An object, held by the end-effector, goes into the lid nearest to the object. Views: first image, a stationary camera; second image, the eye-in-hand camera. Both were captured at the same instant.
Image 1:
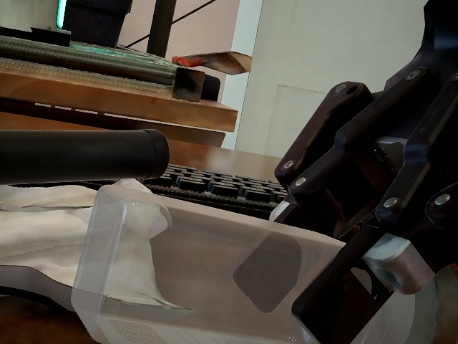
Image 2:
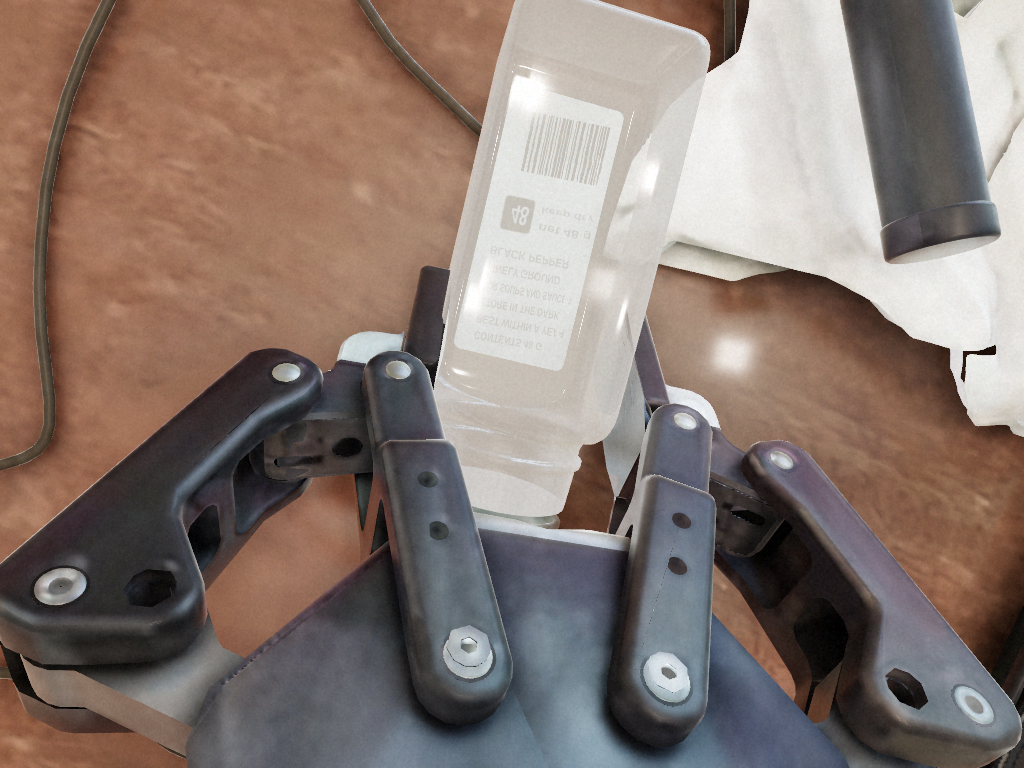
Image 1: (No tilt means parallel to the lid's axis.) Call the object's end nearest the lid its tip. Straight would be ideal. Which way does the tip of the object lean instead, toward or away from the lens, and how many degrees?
Away from the lens, 3°
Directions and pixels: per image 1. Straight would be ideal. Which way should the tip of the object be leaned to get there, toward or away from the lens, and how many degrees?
Toward the lens, 3°
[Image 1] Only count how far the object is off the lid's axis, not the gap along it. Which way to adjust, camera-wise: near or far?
Near.
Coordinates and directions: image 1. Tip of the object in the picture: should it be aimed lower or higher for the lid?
higher
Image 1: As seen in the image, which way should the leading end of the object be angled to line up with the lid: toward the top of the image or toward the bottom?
top
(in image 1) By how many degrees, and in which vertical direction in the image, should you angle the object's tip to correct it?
6° up
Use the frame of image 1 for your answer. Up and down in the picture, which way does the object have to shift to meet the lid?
Up
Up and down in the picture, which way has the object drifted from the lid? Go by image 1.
Down
